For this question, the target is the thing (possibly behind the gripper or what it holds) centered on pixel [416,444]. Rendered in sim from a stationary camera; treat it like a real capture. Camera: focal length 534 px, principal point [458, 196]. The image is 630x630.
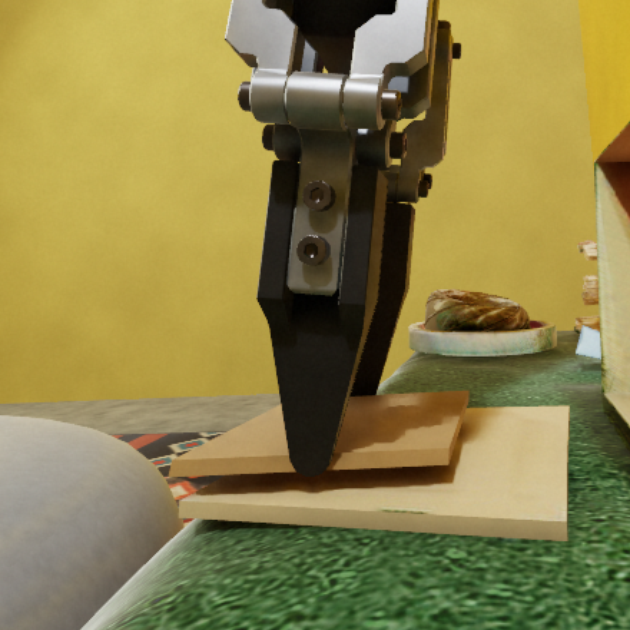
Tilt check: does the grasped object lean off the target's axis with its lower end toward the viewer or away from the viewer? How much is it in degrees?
0°

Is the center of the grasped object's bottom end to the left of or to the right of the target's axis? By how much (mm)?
16.4 mm left

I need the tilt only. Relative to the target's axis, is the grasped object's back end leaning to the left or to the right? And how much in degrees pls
1° right
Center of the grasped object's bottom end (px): [347, 433]
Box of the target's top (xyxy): [178, 406, 570, 518]
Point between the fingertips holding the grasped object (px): [339, 439]
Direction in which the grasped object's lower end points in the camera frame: [0.04, 0.99, -0.14]
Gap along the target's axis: 4.5 mm
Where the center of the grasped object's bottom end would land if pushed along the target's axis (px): [348, 452]
